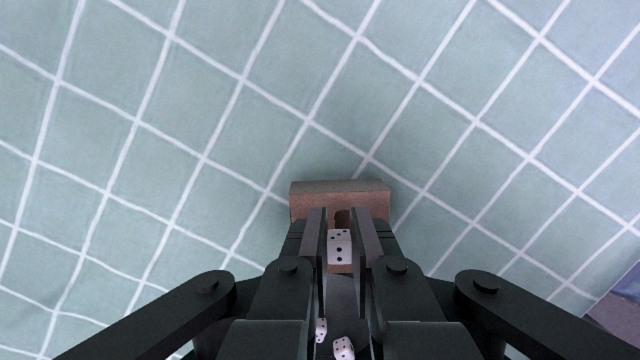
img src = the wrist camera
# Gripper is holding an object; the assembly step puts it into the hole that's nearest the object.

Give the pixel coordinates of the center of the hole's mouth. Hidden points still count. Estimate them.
(351,225)
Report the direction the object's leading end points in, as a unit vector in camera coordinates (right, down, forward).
[0.05, -0.32, 0.94]
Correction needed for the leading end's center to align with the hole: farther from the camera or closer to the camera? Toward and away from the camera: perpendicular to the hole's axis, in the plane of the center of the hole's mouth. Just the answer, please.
Farther
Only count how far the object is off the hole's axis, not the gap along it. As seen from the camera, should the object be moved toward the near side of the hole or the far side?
far
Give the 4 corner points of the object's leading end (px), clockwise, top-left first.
(325,228), (351,227), (351,249), (326,250)
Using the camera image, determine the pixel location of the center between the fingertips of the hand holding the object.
(339,235)
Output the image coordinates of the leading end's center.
(338,239)
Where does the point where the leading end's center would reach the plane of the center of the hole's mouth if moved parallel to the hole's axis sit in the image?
(335,219)
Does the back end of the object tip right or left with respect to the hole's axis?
Left
